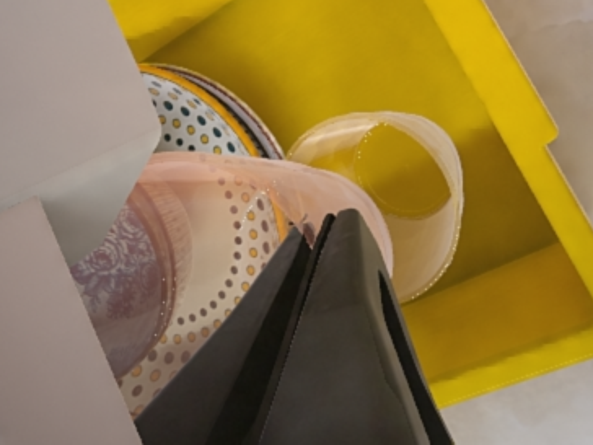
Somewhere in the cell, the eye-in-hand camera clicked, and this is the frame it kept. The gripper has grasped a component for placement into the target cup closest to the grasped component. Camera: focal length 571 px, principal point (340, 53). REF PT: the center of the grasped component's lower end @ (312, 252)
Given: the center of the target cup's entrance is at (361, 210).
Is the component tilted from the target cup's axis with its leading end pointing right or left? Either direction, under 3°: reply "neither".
neither
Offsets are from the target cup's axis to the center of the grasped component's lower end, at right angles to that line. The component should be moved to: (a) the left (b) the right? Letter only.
b
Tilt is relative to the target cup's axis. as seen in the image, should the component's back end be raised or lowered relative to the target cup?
it should be lowered.
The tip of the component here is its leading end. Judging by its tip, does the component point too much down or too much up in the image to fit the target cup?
down
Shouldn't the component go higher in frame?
Yes
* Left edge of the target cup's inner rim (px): (277, 202)
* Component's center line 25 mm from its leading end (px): (286, 269)
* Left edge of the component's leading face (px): (238, 243)
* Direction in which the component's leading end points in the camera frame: [0.31, 0.11, 0.95]
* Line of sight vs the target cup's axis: 23.9°
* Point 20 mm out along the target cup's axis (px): (347, 225)
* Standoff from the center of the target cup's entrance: 38.9 mm
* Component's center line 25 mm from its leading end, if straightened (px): (284, 279)
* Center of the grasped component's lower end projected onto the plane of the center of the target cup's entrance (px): (345, 221)
